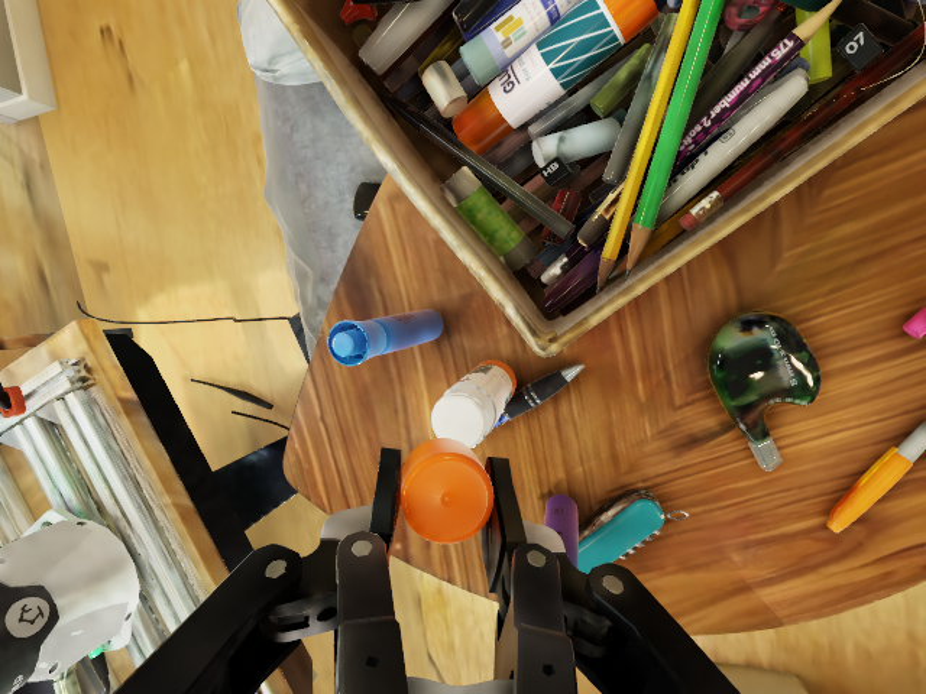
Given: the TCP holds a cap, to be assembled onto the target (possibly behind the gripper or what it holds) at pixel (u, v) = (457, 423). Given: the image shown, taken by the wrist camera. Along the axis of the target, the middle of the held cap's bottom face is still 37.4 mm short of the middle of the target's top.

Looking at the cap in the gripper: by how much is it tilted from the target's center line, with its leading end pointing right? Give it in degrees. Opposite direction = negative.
-19
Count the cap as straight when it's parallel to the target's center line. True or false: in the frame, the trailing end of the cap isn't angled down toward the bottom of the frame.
True
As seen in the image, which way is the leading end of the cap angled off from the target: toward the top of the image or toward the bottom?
bottom
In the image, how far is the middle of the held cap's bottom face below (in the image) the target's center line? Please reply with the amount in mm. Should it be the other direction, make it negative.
8.8
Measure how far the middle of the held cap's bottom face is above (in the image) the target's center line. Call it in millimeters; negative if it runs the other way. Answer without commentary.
-8.8
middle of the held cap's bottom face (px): (442, 477)
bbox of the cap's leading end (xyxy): [401, 437, 481, 517]
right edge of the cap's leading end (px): (482, 476)
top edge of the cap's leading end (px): (441, 436)
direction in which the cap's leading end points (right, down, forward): [-0.14, 0.00, 0.99]
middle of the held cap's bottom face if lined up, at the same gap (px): (434, 452)
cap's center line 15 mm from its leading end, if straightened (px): (430, 495)
